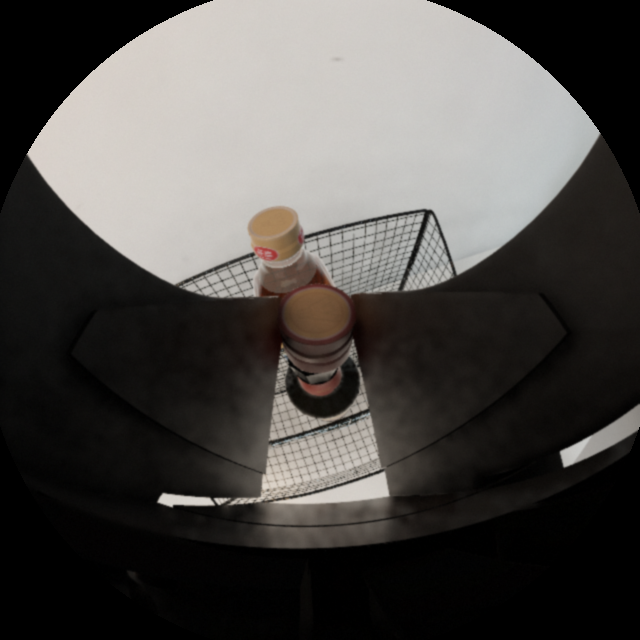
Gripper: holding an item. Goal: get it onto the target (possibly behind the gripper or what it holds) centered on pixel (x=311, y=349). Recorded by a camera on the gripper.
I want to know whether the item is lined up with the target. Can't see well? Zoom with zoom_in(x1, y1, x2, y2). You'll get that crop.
zoom_in(260, 280, 390, 410)
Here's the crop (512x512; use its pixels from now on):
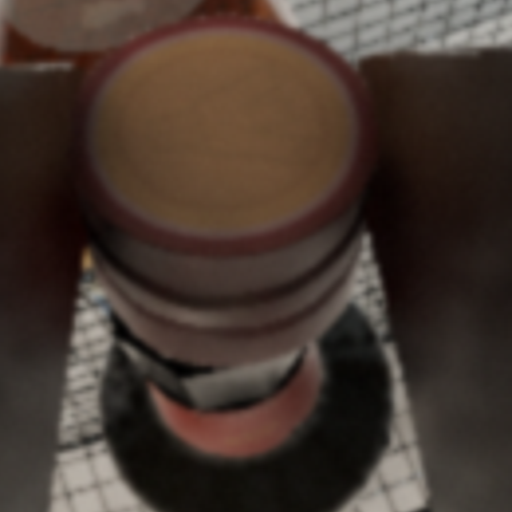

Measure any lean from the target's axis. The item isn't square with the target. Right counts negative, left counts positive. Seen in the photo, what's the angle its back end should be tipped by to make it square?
6.4°

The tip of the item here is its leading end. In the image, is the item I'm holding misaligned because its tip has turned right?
No

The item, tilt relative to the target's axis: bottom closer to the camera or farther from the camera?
Closer

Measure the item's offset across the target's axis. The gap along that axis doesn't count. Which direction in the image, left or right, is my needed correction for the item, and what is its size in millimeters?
Left, 3.6 mm
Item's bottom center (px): (228, 253)
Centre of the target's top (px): (203, 274)
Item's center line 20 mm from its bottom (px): (222, 149)
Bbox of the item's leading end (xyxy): [98, 151, 358, 372]
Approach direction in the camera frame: [0.08, 0.44, 0.89]
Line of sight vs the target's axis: 20.1°
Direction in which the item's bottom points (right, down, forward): [0.02, 0.62, 0.78]
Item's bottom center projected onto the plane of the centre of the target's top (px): (231, 268)
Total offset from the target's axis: 3.6 mm
